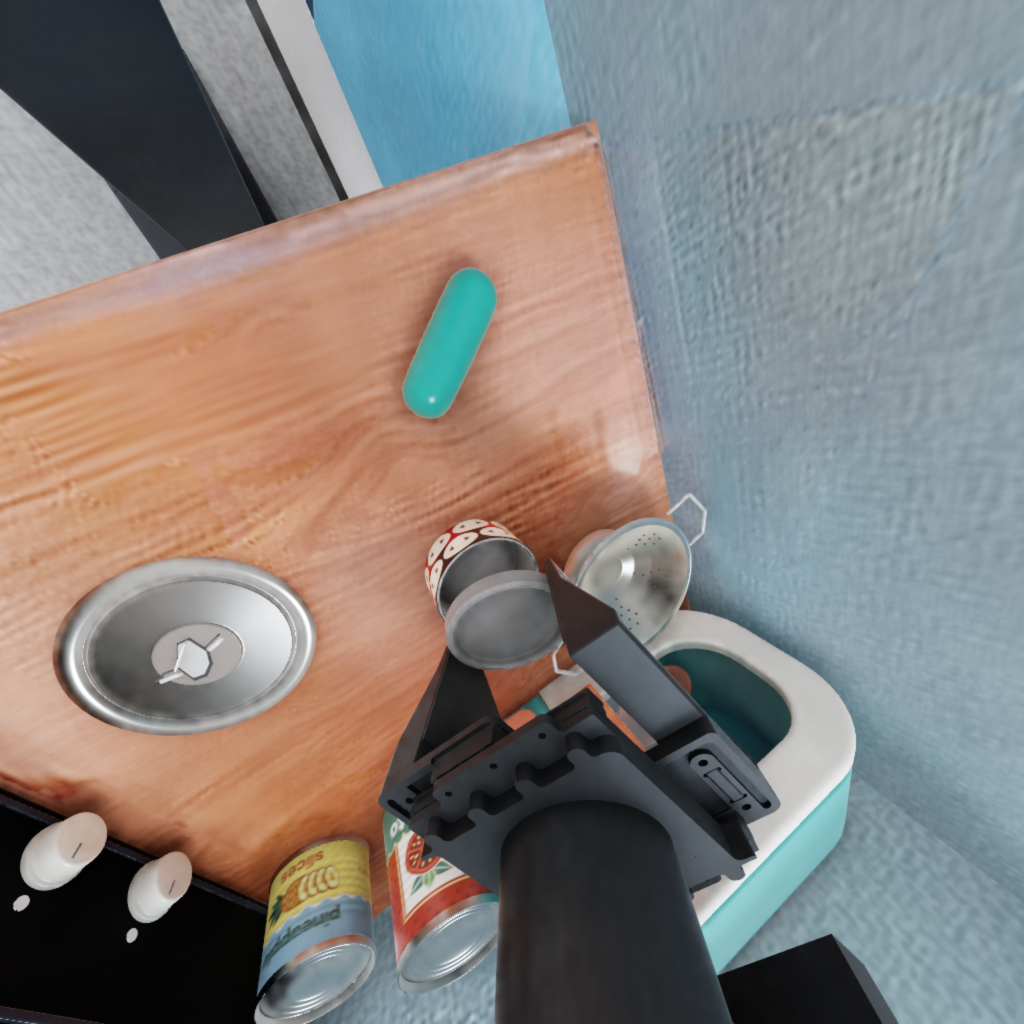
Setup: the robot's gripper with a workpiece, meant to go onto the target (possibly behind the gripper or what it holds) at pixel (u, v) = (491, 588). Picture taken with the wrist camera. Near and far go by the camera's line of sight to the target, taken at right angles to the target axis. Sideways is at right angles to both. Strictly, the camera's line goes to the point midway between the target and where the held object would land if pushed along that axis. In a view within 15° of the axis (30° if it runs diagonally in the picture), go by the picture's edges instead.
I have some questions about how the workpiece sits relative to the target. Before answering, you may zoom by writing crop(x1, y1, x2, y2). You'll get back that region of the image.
crop(380, 480, 640, 740)
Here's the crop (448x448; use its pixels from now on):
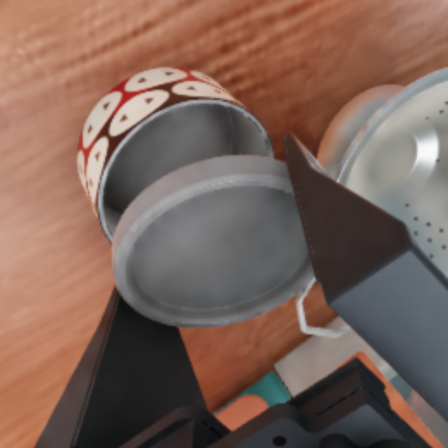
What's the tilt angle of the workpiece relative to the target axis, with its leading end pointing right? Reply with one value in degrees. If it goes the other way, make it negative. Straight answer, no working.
17
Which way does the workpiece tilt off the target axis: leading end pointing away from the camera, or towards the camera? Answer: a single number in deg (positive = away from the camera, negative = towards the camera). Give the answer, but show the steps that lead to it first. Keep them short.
Leading end at [221, 235]
10 mm back along its center line: [228, 261]
If it were straight, that would be at [234, 254]
The difference has a component of 2.8 px away from the camera
At about 2.51 px/mm, that's 2.8 / 2.51 = 1.1 mm
Its rear end leans asin(1.1 / 10) = 6° that way, so its leading end points towards the camera
Final answer: -6
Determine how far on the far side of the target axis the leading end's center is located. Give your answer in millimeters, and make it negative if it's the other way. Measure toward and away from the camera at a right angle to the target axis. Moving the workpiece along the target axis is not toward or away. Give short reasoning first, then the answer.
Leading end at [221, 235], target at [191, 186]
Gap along the axis ≈ 19.3 mm
Pushed straight on, it lands at [198, 203]
Its miss has a component of 17.5 px away from the camera
Scale that way ≈ 2.4 px/mm
Offset = 17.5 / 2.4 = 7.3 mm
Final answer: 7.3
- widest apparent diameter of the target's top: 194 px
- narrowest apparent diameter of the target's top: 154 px
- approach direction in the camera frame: [-0.41, -0.31, 0.86]
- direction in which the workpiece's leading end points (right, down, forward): [-0.21, -0.54, 0.81]
